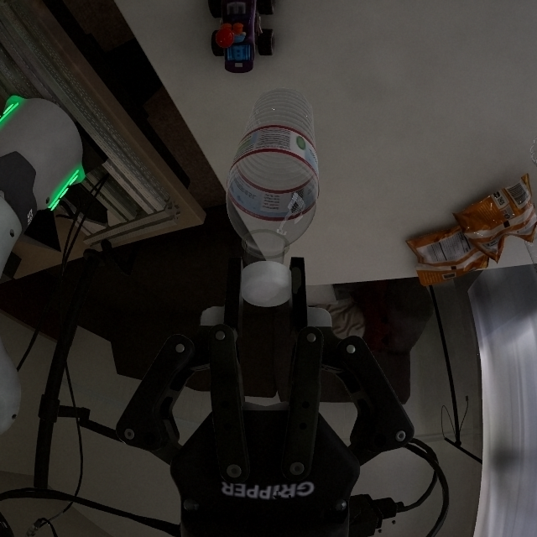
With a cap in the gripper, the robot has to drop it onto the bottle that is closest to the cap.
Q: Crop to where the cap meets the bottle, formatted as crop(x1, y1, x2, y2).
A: crop(240, 210, 340, 310)
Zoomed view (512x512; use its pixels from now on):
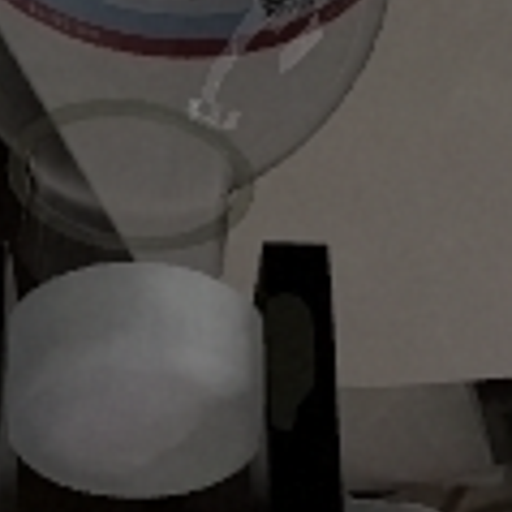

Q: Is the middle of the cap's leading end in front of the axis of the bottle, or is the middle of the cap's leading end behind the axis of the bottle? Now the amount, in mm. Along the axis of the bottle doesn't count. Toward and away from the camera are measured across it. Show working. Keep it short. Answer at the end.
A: Leading end at [136, 344], bottle at [120, 258]
Gap along the axis ≈ 8.8 mm
Pushed straight on, it lands at [144, 274]
Its miss has a component of 13.6 px away from the viewer
Scale that way ≈ 4.98 px/mm
Offset = 13.6 / 4.98 = 2.7 mm
So: behind, 2.7 mm

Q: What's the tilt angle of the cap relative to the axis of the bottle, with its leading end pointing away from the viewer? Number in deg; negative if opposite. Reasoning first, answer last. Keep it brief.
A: If it were straight, the cap would be seen about 60° from end-on
It's seen about 54° from end-on
Its back end leans 60 - 54 = 6° toward the viewer, so its leading end points away from the viewer
So: 6

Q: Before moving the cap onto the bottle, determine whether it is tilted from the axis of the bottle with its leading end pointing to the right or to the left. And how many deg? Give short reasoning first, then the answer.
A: Leading end at [136, 344]
10 mm back along its center line: [134, 423]
If it were straight, that would be at [126, 427]
The difference has a component of 7.6 px to the right
At about 9.76 px/mm, that's 7.6 / 9.76 = 0.8 mm
Its back end leans asin(0.8 / 10) = 5° that way, so its leading end points to the left
So: left, 5°

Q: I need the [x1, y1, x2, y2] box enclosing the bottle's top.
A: [17, 197, 223, 311]

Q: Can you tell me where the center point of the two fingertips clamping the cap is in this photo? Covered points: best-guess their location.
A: [136, 296]

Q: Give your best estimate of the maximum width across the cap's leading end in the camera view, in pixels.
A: 266 px

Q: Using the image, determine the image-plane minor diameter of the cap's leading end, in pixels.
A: 158 px

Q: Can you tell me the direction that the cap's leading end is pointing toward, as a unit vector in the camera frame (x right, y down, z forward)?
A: [0.01, -0.79, 0.61]

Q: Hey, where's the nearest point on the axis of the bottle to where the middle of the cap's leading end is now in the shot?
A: [111, 327]
